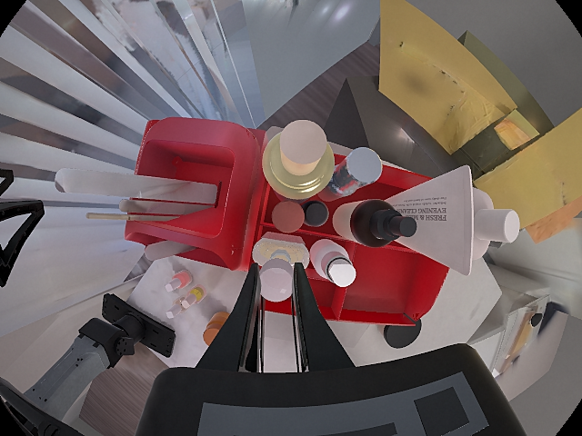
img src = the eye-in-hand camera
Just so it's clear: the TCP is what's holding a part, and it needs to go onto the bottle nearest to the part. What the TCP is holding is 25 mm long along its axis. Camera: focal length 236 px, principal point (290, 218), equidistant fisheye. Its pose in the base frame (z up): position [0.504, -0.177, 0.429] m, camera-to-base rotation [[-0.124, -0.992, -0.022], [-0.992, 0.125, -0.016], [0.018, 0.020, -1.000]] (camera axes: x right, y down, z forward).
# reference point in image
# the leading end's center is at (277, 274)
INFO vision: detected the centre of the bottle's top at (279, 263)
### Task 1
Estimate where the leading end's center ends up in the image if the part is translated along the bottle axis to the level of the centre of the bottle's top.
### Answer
(278, 264)

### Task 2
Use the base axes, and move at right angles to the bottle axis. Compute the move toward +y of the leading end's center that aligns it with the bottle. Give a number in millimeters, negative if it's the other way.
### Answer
-1

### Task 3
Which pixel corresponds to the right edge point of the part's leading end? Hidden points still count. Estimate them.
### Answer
(294, 274)

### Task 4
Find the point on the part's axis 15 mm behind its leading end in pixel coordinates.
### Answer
(276, 281)

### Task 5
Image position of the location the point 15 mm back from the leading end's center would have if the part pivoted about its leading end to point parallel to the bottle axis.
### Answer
(276, 281)

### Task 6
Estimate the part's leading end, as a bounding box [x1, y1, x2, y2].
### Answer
[260, 258, 294, 290]

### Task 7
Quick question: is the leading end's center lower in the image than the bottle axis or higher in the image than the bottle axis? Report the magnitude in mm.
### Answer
0 mm

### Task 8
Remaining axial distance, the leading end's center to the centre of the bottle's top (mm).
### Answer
Unclear when looking along the axis: roughly 21 to 40 mm. A side view would settle it.

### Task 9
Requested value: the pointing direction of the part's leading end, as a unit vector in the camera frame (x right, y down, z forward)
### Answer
[-0.02, 0.00, 1.00]

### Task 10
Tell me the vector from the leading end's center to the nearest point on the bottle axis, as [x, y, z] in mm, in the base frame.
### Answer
[0.3, -1.0, 0.0]

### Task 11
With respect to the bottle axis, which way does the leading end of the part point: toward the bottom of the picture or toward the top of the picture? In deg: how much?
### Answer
1° down

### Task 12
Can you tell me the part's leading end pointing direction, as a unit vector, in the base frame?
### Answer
[-0.02, 0.01, -1.00]

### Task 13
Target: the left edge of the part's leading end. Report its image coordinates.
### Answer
(260, 274)

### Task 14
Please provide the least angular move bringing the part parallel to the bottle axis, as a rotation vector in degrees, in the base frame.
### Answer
[0, -1, 0]
